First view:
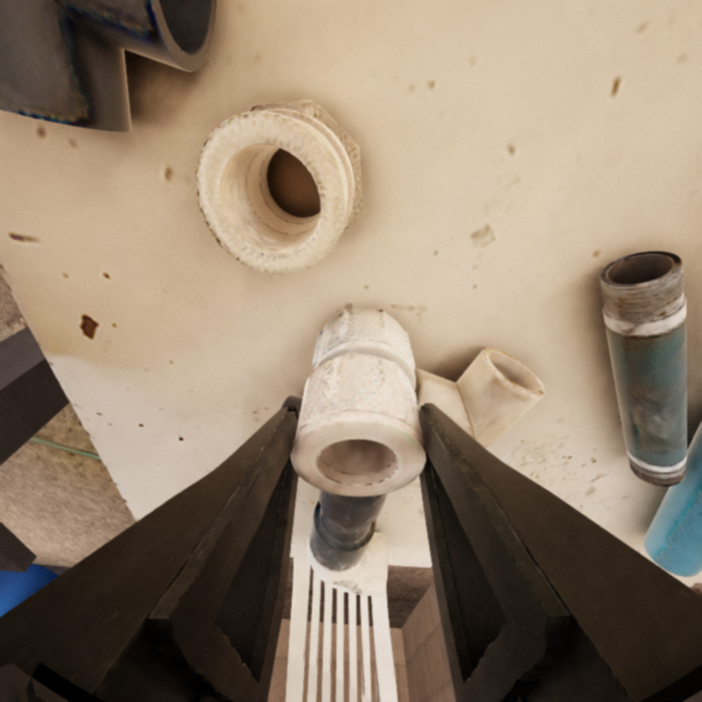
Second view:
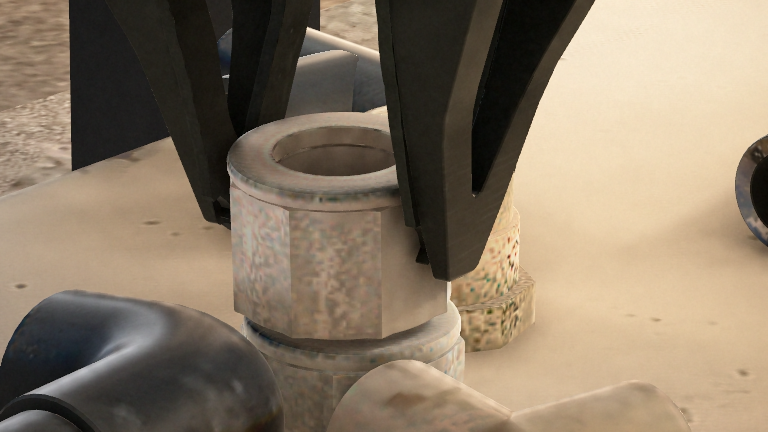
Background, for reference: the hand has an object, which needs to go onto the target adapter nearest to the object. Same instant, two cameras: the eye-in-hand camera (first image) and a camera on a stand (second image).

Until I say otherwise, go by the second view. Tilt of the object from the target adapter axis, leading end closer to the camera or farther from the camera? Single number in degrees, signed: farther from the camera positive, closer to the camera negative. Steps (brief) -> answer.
If it were straight, the object would be seen about 68° from end-on
It's seen about 65° from end-on
Its rear end leans 68 - 65 = 3° closer to the camera, so its leading end points farther from the camera
So: 3
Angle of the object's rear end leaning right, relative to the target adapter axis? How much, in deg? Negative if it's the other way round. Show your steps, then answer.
Leading end at [342, 294]
20 mm back along its center line: [340, 187]
If it were straight, that would be at [344, 185]
The difference has a component of 3.4 px left
At about 5.84 px/mm, that's 3.4 / 5.84 = 0.6 mm
Its rear end leans asin(0.6 / 20) = 2° that way, so its leading end points right
So: -2
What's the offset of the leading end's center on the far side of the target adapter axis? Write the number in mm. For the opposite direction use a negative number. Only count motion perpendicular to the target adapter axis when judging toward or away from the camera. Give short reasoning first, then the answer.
The second view: leading end at [342, 294], target adapter at [352, 311]
The first view: leading end at [358, 395], target adapter at [363, 388]
Let g be the gap along the axis, d the offset away from the second view's camera, and s the offset to the right in the second view
s ≈ -1.7 mm
In the second view it looks 3.0 mm out along the axis: 0.93 g + 0.37 d = 3.0
In the first view it looks 2.3 mm out along the axis: 0.66 g - 0.65 d - 0.38 s = 2.3
Solving: g = 3.0 mm, d = 0.5 mm
So: 0.5
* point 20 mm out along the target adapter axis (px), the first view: [363, 432]
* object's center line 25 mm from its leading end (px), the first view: [358, 458]
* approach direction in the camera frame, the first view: [0.02, -0.57, 0.82]
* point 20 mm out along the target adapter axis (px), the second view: [353, 203]
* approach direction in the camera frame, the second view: [-0.02, 0.94, 0.34]
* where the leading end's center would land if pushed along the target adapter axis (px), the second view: [342, 310]
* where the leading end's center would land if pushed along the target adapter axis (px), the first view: [358, 389]
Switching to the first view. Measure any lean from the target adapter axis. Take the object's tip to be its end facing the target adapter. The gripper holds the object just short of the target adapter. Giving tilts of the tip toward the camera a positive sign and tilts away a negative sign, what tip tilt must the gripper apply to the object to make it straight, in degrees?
-3°
